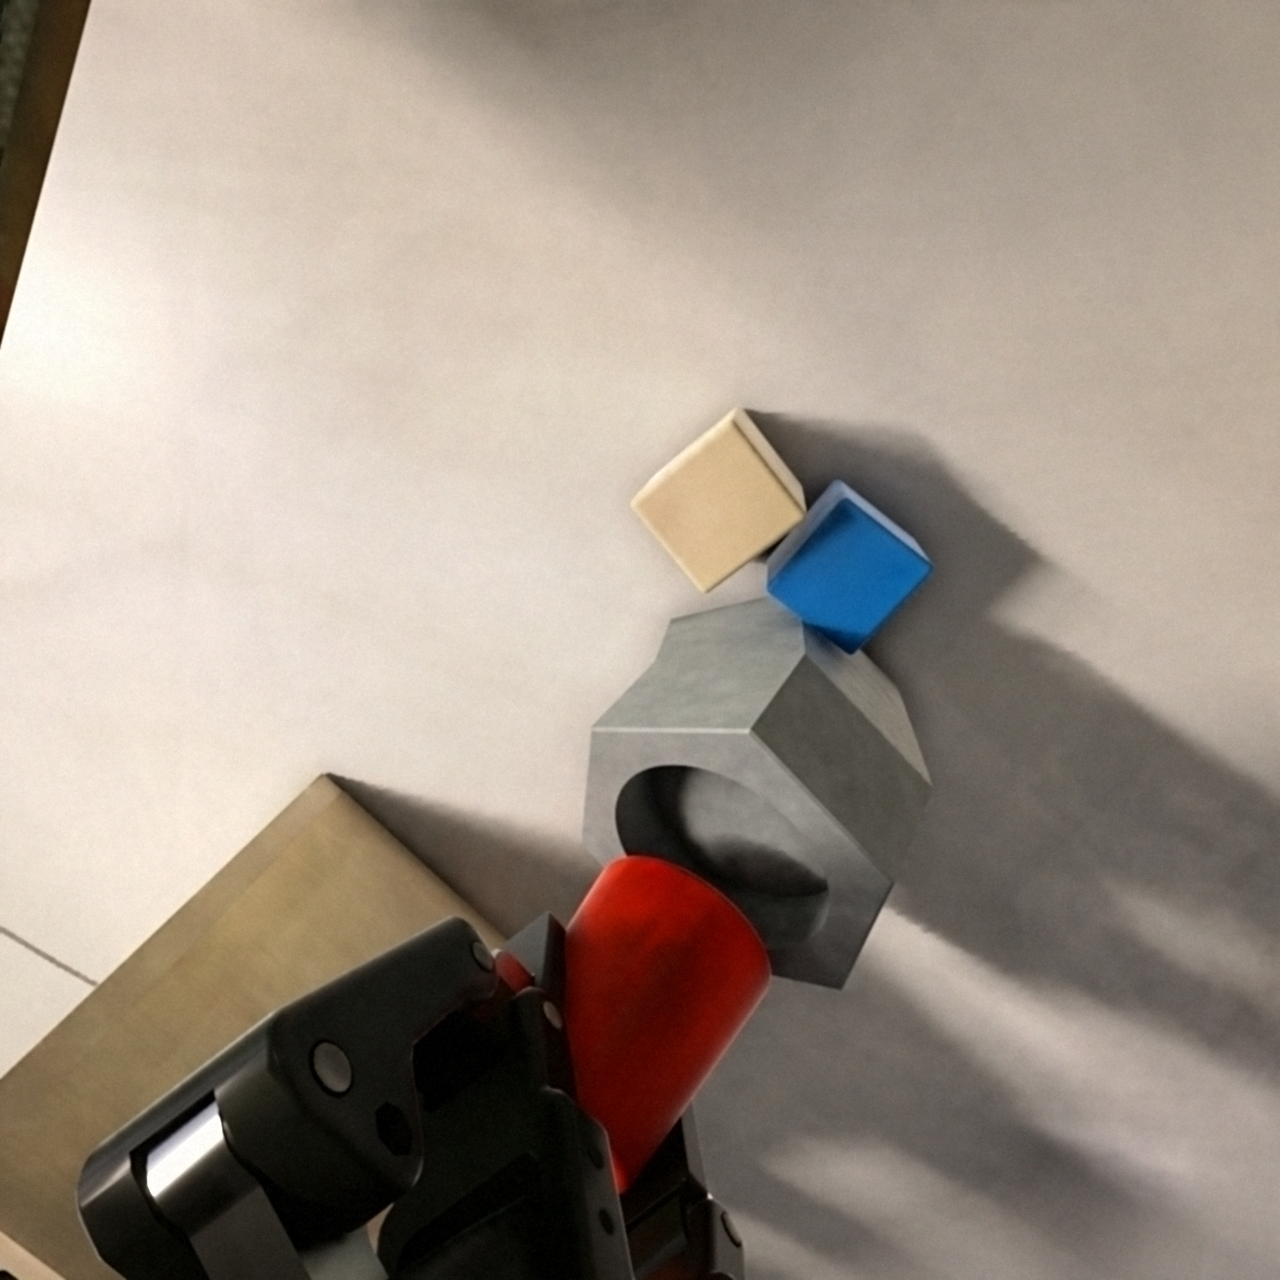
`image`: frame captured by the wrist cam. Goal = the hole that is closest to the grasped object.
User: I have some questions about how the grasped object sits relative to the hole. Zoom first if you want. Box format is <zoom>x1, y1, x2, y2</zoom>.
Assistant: <zoom>430, 620, 970, 1160</zoom>
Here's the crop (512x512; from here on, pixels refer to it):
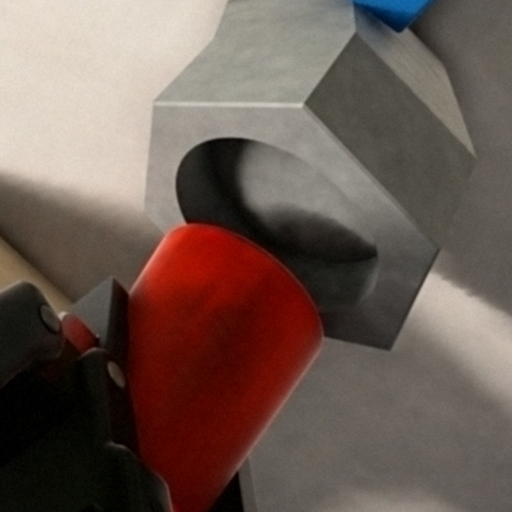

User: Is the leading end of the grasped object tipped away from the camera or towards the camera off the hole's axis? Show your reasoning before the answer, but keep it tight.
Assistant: If it were straight, the grasped object would be seen about 58° from end-on
It's seen about 61° from end-on
Its back end leans 61 - 58 = 3° away from the camera, so its leading end points towards the camera
Answer: Towards

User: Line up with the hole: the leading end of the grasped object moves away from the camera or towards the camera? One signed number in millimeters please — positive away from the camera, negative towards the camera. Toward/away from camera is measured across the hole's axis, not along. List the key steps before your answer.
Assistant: Leading end at (240, 291), hole at (270, 228)
Gap along the axis ≈ 3.2 mm
Pushed straight in, it lands at (246, 282)
Its miss has a component of 57.9 px away from the camera
Scale that way ≈ 2.33 px/mm
Offset = 57.9 / 2.33 = 24.8 mm
Answer: -24.8

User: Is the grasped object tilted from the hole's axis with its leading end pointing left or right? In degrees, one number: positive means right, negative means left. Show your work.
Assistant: Leading end at (240, 291)
30 mm back along its center line: (175, 389)
If it were straight, that would be at (179, 388)
The difference has a component of 3.0 px left
At about 4.49 px/mm, that's 3.0 / 4.49 = 0.7 mm
Its back end leans asin(0.7 / 30) = 1° that way, so its leading end points right
Answer: +1
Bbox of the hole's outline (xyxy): [175, 137, 378, 312]
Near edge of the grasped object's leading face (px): (268, 249)
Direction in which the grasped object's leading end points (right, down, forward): [0.54, -0.51, 0.67]
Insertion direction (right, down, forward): [0.51, -0.49, 0.71]
